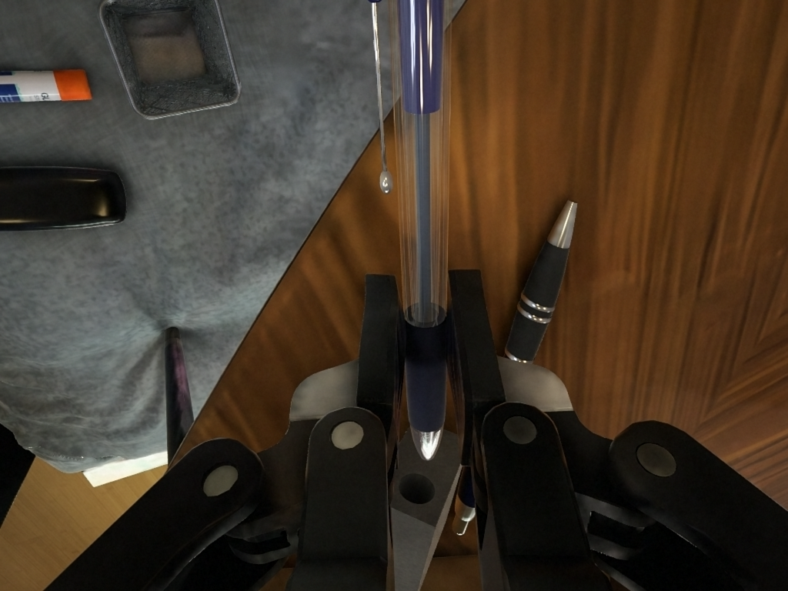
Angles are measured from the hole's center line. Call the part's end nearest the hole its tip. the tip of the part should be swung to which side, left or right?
left
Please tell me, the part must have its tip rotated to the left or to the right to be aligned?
To the left.
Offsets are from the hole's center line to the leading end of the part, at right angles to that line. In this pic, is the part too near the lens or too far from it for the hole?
Too far
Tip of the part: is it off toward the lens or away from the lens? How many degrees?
Away from the lens, 12°
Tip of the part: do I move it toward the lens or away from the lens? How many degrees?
Toward the lens, 12°
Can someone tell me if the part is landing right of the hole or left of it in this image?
It's landing right of it.
